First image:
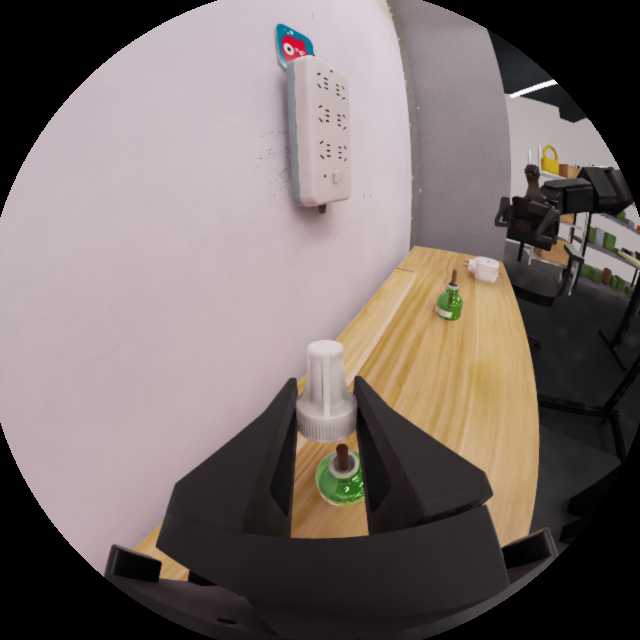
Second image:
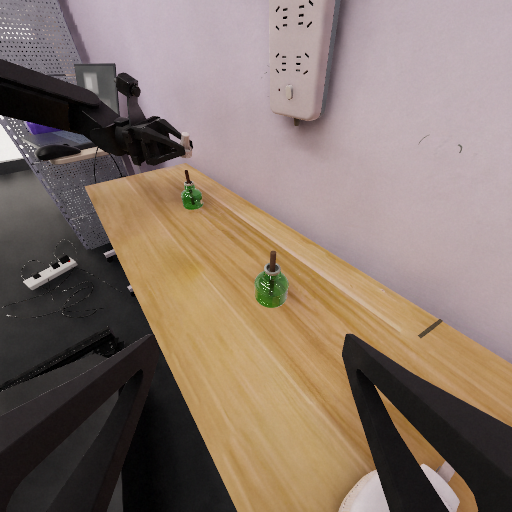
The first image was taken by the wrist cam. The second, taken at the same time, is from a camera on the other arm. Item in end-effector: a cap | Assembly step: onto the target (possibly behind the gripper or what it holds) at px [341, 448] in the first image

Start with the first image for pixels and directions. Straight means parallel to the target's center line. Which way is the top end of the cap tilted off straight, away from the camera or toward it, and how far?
Away from the camera, 20 degrees
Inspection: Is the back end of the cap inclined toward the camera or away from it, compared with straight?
The back end is inclined 20° away from the camera.
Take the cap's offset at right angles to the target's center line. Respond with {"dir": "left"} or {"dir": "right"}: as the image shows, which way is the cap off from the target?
{"dir": "left"}
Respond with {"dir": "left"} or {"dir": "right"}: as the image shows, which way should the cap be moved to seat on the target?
{"dir": "right"}
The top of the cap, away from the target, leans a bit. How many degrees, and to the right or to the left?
6° to the right
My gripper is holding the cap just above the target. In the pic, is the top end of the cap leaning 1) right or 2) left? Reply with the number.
1
